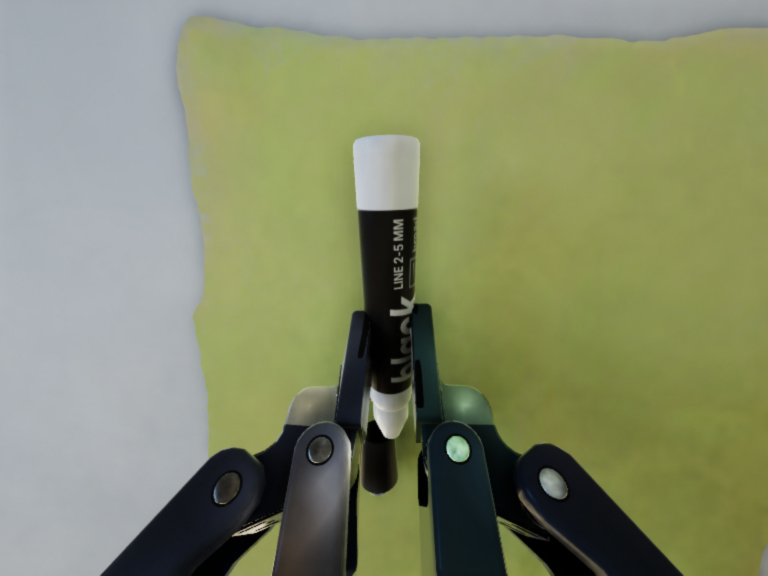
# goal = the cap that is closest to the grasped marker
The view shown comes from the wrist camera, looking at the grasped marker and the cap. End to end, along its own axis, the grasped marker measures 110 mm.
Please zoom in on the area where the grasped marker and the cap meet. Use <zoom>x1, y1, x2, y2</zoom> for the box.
<zoom>260, 300, 470, 510</zoom>
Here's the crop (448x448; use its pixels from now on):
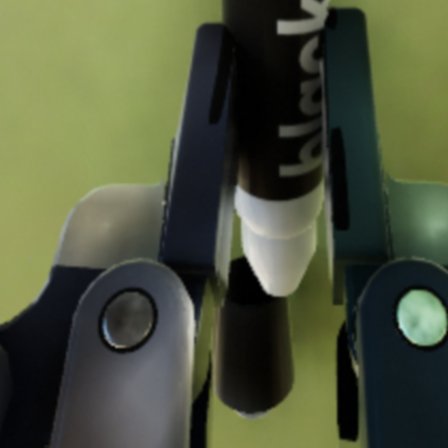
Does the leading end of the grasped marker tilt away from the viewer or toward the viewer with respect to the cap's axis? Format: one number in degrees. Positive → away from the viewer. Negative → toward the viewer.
11
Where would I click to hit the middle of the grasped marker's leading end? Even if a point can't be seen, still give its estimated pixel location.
[279, 278]
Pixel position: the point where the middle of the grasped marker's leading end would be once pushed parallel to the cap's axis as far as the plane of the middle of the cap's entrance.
[279, 300]
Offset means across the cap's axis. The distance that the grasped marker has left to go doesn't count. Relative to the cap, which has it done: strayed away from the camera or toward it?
toward
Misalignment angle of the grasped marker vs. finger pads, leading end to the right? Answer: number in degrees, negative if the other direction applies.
1
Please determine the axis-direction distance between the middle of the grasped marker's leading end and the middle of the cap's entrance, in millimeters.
5.1 mm
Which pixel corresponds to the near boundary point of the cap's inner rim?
[250, 307]
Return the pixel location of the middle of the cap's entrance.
[251, 280]
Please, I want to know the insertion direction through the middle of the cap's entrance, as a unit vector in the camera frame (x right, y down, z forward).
[0.01, 0.98, 0.18]
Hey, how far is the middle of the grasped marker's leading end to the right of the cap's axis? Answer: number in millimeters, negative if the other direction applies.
6.0
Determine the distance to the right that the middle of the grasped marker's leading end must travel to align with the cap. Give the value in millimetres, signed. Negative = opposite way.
-6.0
